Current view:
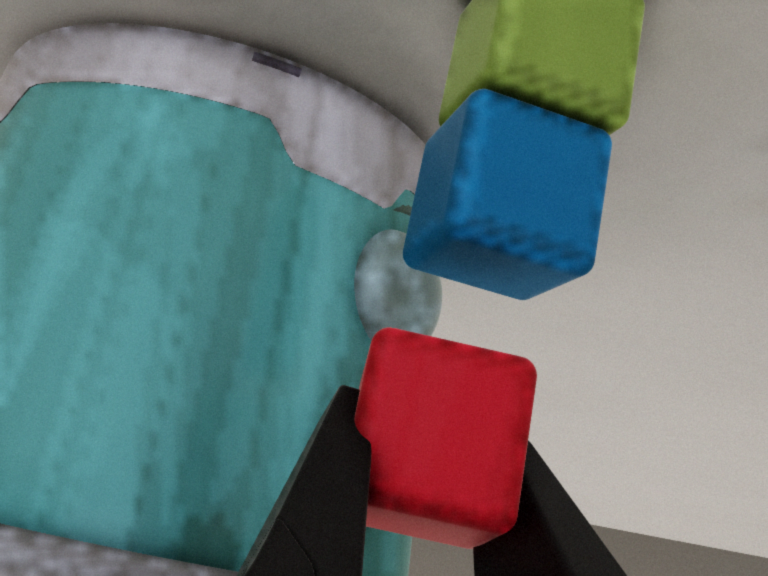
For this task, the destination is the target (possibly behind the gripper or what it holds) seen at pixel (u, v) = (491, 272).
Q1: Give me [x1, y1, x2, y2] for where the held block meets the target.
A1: [280, 106, 750, 576]
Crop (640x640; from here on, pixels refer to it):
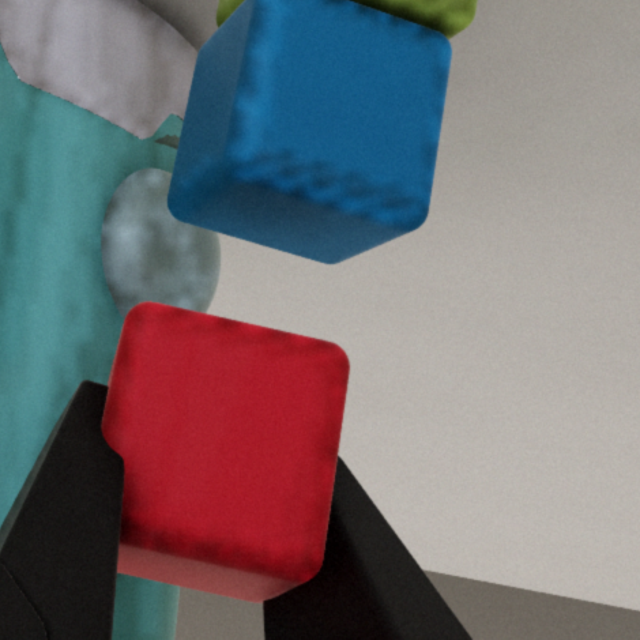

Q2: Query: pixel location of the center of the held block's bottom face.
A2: [225, 350]

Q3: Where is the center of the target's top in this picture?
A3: [287, 226]

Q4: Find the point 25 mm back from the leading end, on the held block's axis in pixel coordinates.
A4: [186, 563]

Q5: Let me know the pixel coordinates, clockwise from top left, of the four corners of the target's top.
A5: [162, 220], [230, 172], [427, 232], [334, 271]

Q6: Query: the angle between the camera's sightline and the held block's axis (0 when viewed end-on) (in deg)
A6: 71°

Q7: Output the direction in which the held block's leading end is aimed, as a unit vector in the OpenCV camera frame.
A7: [0.20, -0.90, 0.38]

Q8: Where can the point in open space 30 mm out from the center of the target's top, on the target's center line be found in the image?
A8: [244, 464]

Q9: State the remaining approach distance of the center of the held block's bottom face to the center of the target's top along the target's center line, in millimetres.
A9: 18.0 mm

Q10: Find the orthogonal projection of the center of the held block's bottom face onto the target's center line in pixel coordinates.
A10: [262, 365]

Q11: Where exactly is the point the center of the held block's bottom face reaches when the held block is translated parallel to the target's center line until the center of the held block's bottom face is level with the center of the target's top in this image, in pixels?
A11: [252, 207]

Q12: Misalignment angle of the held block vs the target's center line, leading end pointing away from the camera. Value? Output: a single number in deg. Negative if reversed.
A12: 7

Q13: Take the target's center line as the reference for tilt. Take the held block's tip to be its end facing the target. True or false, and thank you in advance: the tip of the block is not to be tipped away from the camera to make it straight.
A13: True

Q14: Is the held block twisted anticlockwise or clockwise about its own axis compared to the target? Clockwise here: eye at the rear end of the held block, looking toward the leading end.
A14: Anticlockwise

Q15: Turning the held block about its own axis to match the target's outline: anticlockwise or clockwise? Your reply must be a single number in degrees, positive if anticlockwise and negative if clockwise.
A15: -13

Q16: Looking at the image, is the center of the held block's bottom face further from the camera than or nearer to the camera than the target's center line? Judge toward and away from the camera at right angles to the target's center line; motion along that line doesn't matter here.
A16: Nearer

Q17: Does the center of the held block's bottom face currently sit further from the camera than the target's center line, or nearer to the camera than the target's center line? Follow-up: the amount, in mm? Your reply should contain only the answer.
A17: Nearer, 4.9 mm

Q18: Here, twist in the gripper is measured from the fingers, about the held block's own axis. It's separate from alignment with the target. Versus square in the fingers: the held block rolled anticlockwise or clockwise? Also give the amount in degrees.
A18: Anticlockwise, 14°

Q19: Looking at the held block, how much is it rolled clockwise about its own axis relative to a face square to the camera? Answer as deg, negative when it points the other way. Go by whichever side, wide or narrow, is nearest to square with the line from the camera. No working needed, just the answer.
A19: 6
